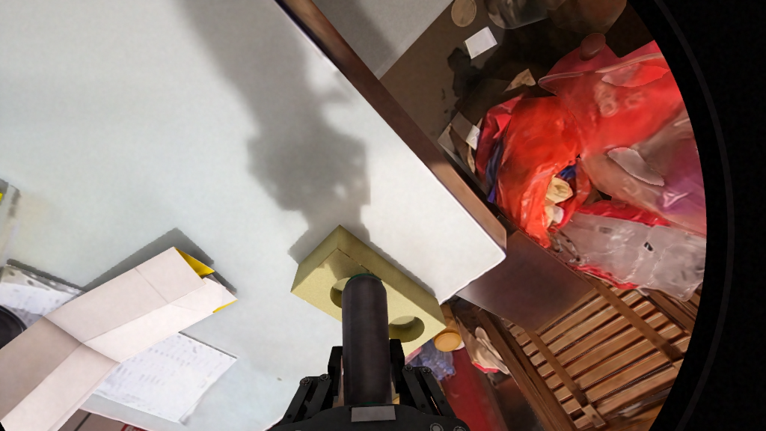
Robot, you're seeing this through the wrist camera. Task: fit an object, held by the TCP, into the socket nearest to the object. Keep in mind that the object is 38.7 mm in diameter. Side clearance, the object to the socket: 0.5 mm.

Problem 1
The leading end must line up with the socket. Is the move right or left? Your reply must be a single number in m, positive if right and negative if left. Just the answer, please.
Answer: -0.011

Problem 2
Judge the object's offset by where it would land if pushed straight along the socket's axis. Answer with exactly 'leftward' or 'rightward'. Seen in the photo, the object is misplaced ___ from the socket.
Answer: rightward

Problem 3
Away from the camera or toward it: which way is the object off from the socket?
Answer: toward

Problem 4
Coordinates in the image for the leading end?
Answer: (364,288)

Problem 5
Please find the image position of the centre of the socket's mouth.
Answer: (351,294)

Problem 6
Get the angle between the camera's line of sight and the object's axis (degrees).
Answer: 40.9°

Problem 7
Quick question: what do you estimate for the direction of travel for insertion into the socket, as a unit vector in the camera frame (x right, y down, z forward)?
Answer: [-0.09, -0.45, 0.89]

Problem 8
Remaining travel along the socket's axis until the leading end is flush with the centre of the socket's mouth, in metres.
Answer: 0.007 m

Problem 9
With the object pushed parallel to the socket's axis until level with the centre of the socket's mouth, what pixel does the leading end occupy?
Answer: (363,283)

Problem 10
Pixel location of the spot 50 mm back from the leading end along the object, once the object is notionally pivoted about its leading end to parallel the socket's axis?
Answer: (365,336)
